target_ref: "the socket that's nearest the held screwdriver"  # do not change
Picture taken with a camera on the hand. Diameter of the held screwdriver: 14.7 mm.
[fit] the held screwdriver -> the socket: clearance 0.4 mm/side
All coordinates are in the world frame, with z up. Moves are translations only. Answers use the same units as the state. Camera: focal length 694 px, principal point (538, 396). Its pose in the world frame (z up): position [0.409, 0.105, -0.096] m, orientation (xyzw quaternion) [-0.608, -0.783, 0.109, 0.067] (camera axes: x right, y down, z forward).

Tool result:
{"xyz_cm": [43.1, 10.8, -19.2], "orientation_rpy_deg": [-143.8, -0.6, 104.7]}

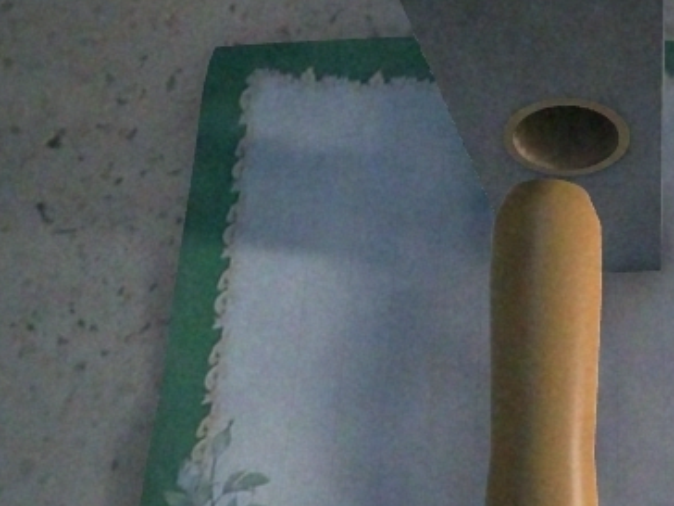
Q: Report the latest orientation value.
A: [-143.8, -0.6, 104.7]
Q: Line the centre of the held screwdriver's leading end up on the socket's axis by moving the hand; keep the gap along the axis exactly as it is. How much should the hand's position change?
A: [-0.1, 0.2, -0.6]
